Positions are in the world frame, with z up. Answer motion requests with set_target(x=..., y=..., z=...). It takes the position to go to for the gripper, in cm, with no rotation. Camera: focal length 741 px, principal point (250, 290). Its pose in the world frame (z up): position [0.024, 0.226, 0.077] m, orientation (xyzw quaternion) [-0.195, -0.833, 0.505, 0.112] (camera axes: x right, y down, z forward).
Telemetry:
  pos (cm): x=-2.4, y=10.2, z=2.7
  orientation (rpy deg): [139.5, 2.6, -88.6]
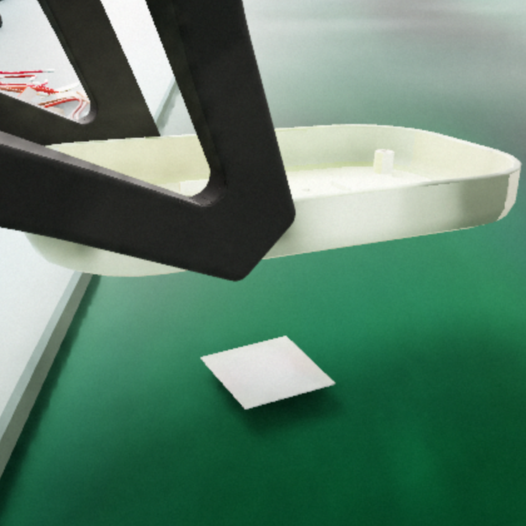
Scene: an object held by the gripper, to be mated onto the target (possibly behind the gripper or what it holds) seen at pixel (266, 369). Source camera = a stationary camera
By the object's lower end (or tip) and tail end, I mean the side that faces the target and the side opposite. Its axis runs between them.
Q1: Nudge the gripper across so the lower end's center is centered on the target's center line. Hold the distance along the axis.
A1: set_target(x=-2.4, y=10.0, z=2.7)

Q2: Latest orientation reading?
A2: [139.5, 2.6, -88.6]
